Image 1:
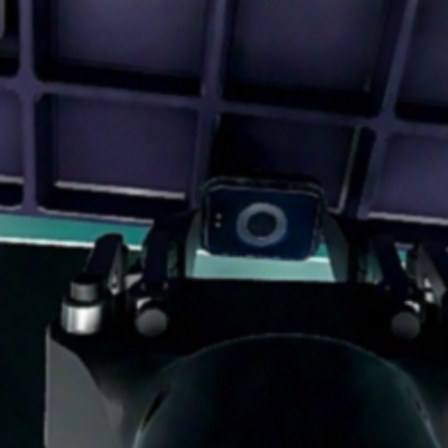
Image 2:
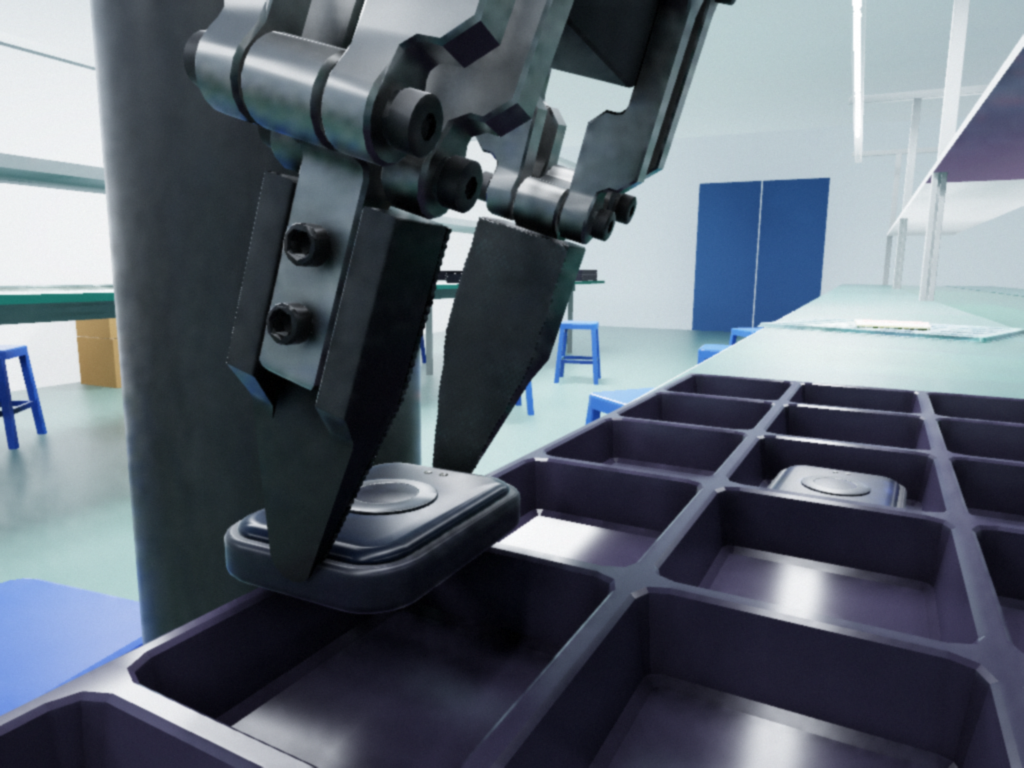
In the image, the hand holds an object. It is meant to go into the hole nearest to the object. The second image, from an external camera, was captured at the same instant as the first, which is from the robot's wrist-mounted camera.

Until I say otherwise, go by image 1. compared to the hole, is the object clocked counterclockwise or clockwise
counterclockwise

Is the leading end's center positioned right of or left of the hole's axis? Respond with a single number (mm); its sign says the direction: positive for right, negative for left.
-12

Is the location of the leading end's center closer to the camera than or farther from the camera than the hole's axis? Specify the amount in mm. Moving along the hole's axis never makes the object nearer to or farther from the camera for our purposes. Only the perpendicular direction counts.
9 mm farther

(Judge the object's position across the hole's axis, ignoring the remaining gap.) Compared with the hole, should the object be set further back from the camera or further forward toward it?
Further forward

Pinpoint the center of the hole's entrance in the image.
(287,179)

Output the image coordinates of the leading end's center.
(261,209)

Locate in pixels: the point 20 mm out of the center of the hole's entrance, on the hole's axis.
(291,206)

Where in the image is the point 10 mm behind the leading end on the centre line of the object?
(261,224)

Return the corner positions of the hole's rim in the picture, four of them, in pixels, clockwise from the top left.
(214,110), (379,128), (352,241), (201,227)

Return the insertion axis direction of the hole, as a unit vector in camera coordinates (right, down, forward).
[-0.03, -0.37, 0.93]

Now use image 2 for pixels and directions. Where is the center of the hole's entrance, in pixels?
(402,617)

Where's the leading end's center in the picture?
(386,545)

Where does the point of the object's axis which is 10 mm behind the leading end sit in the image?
(385,495)

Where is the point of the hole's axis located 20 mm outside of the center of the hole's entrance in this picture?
(400,508)

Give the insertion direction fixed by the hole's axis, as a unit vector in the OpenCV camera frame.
[-0.01, 0.99, 0.16]

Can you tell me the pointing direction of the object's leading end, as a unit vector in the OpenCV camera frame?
[-0.01, 0.99, 0.16]

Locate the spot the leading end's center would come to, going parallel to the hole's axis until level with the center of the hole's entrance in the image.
(387,581)

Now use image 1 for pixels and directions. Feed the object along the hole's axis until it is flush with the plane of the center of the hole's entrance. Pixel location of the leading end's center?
(260,199)
